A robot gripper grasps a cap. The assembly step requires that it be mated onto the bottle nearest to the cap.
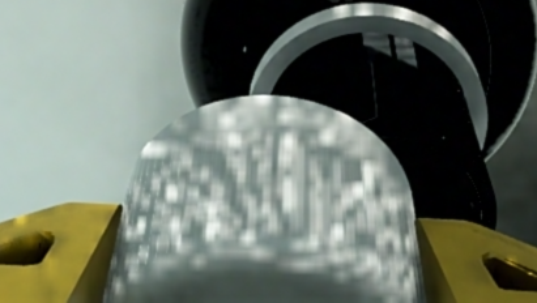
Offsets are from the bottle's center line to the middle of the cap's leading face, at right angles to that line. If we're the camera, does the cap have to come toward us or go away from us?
away from us

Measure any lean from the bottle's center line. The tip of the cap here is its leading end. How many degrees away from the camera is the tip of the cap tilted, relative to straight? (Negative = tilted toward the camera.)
-6.0°

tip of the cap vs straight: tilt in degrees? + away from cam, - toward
-6.0°

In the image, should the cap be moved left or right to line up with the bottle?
Right

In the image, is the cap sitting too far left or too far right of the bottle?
Left

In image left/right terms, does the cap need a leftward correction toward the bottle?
No
